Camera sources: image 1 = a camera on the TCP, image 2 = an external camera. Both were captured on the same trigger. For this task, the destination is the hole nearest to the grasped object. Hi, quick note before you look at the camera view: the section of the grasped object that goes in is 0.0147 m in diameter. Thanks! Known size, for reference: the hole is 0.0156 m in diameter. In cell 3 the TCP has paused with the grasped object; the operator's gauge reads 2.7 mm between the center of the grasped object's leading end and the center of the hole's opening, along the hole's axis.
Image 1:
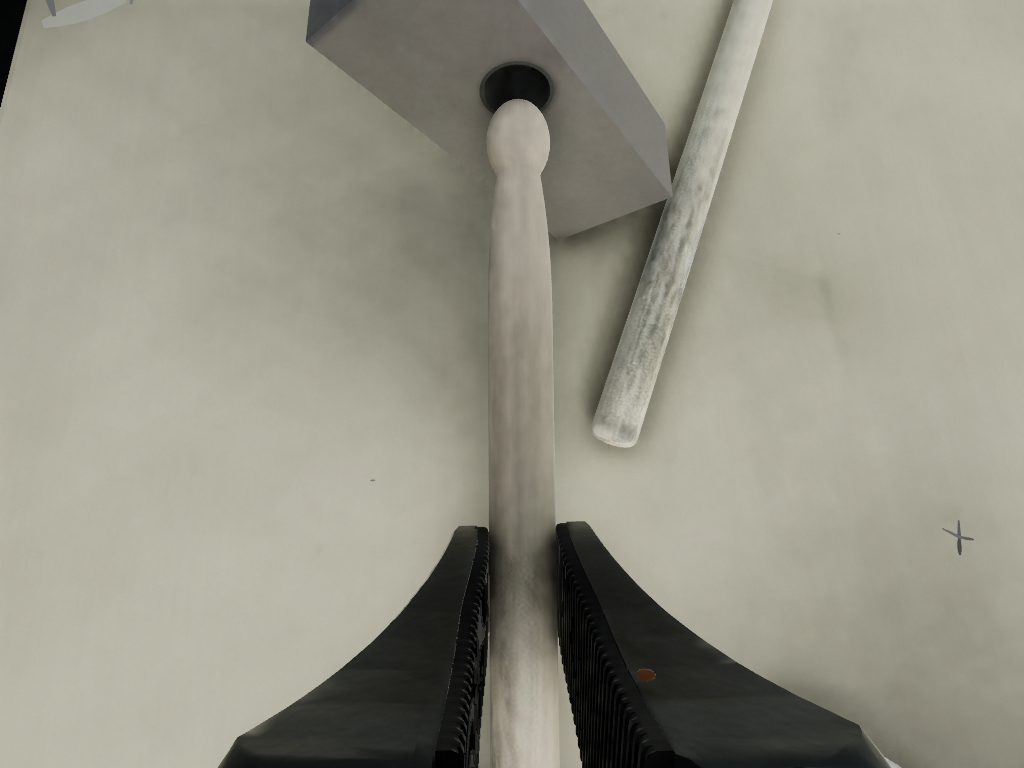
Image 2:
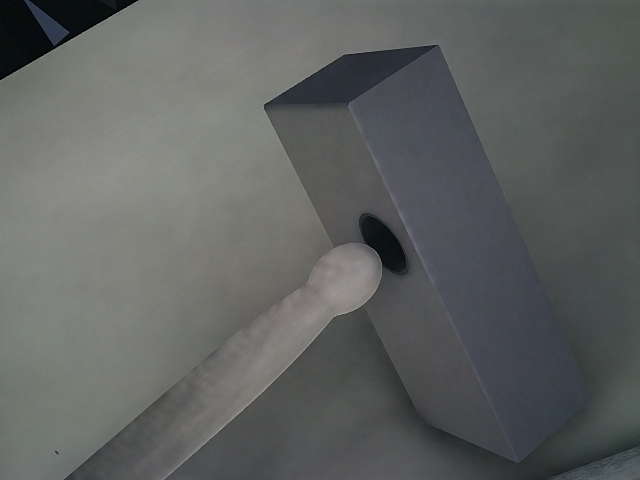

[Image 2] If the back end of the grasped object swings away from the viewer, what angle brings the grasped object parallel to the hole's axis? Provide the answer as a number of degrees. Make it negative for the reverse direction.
-9.4

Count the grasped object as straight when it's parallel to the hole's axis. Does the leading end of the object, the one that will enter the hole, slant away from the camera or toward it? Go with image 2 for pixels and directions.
toward

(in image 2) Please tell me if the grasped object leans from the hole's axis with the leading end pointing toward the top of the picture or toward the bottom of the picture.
up

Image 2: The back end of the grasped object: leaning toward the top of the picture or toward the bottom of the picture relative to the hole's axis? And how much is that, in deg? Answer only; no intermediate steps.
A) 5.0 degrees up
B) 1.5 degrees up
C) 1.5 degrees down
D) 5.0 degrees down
D

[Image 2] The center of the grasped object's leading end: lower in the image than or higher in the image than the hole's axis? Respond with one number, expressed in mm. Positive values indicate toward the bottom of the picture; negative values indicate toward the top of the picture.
+0.4
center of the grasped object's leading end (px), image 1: [517, 103]
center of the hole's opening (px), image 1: [516, 92]
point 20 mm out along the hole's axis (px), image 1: [518, 165]
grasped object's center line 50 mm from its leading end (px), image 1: [520, 314]
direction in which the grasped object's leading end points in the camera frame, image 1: [-0.01, -1.00, 0.09]
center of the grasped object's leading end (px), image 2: [375, 252]
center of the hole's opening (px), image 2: [383, 244]
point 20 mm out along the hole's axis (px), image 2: [318, 291]
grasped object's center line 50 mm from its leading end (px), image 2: [213, 393]
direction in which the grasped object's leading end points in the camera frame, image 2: [0.74, -0.64, 0.21]
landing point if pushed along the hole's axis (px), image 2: [383, 245]
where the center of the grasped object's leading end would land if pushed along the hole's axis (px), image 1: [517, 93]
